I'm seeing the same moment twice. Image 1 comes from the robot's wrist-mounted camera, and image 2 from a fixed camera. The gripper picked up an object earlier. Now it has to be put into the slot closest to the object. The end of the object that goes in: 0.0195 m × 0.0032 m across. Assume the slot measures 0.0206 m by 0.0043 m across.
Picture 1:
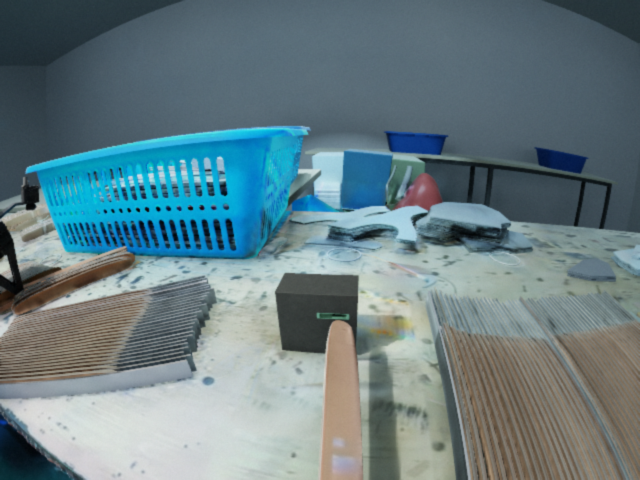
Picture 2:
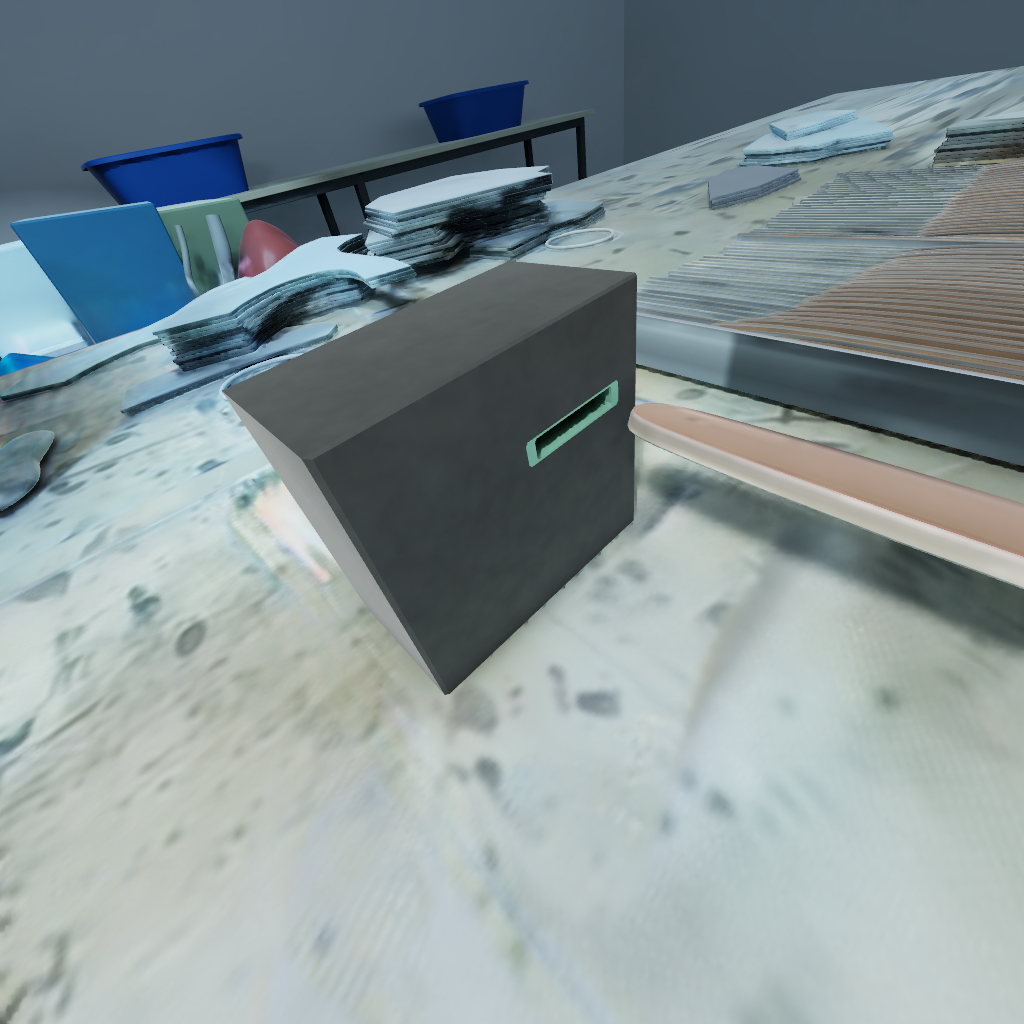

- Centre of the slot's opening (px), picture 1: [332, 316]
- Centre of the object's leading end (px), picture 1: [341, 322]
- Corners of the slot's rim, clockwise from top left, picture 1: [319, 313], [346, 314], [346, 319], [319, 317]
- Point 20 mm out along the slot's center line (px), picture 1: [330, 332]
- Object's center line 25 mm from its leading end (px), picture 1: [341, 346]
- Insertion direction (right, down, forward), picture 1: [0.13, -0.35, 0.93]
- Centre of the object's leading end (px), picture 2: [637, 413]
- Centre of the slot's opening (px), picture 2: [575, 421]
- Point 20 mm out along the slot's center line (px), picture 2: [676, 458]
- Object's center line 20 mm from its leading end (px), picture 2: [755, 452]
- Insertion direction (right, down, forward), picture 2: [-0.68, -0.41, 0.61]
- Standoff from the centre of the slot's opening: 8 mm
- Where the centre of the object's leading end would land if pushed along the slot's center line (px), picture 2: [600, 401]
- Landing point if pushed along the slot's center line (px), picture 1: [342, 316]
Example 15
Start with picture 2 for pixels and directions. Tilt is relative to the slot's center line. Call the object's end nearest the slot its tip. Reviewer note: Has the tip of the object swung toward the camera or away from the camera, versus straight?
The tip has swung 7° toward the camera.
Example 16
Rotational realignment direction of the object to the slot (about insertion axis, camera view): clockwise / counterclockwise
counterclockwise
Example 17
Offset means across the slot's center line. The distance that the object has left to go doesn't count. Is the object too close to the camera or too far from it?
Too far
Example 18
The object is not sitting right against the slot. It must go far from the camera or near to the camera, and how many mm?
Near to the camera, by 5 mm.
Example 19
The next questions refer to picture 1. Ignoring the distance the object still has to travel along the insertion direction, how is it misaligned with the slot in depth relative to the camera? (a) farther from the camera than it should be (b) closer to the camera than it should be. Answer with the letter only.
b
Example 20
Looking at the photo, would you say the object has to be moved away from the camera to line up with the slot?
Yes
